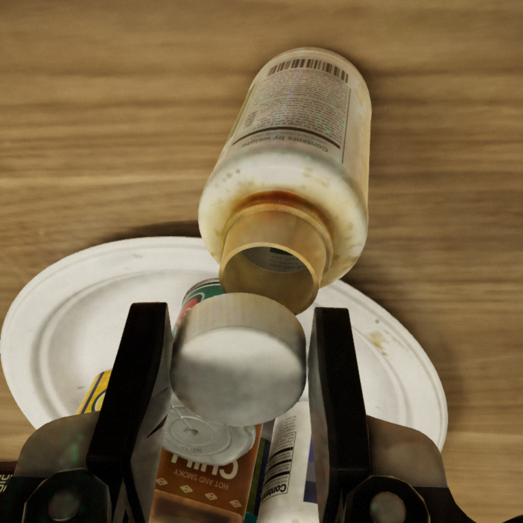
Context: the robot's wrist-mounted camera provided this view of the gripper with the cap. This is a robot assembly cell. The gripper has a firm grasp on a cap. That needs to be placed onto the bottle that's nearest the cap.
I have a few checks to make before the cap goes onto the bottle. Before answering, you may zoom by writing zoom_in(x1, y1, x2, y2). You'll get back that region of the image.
zoom_in(140, 220, 360, 440)
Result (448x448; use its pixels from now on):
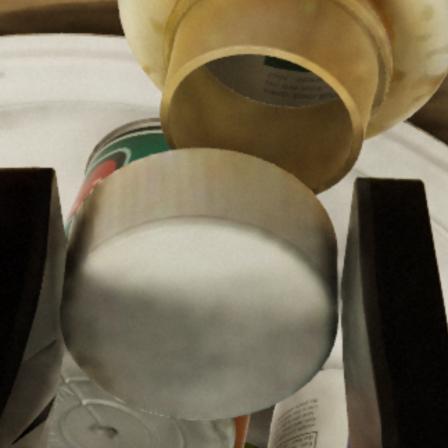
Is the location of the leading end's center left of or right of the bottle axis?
left
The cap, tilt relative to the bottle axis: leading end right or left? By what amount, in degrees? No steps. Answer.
8° left
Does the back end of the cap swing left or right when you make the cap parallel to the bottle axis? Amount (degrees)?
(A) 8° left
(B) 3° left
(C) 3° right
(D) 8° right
A
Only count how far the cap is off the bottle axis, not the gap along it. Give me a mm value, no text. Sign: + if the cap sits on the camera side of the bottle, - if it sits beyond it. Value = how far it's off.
-7.7
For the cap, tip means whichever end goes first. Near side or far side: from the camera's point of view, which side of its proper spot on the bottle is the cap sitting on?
Far side
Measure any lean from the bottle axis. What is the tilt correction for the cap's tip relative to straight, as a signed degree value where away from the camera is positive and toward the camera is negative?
-8°
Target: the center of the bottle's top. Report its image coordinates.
(260,129)
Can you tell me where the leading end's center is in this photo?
(203,251)
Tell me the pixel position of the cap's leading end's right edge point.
(333,272)
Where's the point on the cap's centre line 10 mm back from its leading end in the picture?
(199,320)
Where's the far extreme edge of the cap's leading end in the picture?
(182,347)
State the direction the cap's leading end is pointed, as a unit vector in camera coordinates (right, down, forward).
[0.00, -0.54, 0.84]
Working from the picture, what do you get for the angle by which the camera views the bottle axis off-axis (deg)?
42
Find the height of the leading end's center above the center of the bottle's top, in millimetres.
12.2
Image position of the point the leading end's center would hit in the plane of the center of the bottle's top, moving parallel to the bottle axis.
(224,173)
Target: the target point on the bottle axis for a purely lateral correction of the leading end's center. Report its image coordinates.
(240,208)
